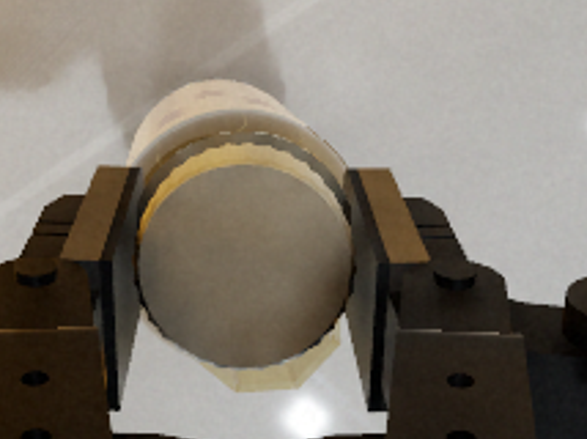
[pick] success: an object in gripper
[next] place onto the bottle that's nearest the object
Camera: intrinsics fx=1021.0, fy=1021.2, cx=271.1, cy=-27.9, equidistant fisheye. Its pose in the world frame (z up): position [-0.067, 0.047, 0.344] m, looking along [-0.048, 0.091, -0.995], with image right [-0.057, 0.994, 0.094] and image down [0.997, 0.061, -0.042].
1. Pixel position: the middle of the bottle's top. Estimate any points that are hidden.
(263, 320)
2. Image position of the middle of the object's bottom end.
(243, 241)
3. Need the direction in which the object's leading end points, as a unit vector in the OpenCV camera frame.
[-0.03, 0.04, 1.00]
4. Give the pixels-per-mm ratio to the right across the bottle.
6.3
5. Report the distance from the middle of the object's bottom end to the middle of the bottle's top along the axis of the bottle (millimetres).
9.3
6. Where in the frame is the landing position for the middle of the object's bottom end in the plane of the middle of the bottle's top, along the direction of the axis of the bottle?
(239, 228)
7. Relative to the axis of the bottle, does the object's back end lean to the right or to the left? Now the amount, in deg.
3 degrees left
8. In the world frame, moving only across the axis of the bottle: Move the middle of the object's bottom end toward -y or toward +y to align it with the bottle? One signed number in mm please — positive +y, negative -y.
4.6
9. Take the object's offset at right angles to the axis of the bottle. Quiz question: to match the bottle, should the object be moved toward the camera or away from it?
Away from it
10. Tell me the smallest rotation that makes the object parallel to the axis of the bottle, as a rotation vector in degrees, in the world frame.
[-3, -1, 0]
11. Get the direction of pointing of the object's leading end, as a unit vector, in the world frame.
[-0.01, 0.06, -1.00]
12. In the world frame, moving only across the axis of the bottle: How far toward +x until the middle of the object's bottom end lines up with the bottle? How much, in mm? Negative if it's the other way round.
15.0
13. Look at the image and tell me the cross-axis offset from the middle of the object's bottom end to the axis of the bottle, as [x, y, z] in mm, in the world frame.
[15.0, 4.6, 0.0]
